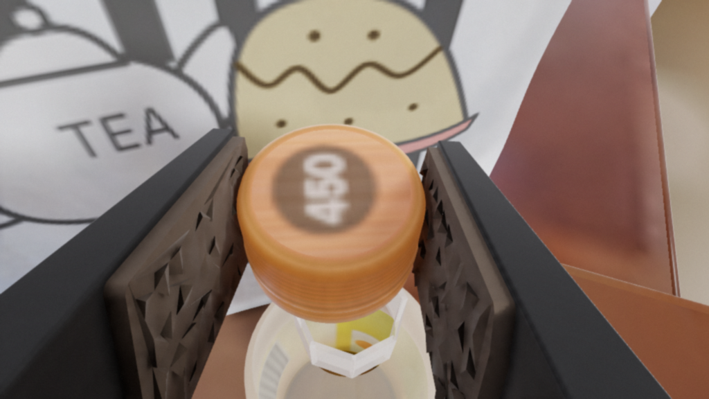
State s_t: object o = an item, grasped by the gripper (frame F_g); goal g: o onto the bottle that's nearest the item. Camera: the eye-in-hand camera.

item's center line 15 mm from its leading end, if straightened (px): (332, 201)
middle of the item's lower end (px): (332, 244)

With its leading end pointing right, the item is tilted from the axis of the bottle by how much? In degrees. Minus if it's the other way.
+0.3
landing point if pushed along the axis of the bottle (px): (332, 285)
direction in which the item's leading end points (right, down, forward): [-0.04, 0.57, 0.82]
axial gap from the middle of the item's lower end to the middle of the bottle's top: 19.9 mm

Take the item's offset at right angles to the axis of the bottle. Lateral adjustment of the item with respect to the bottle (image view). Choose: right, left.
Right

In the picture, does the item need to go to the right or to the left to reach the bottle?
It needs to go to the right.
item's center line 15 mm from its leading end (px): (332, 200)

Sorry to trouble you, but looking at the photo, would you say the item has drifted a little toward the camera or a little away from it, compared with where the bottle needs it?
away

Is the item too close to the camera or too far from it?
Too far
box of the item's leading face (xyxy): [250, 179, 413, 324]
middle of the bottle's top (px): (350, 301)
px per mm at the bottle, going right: 4.4
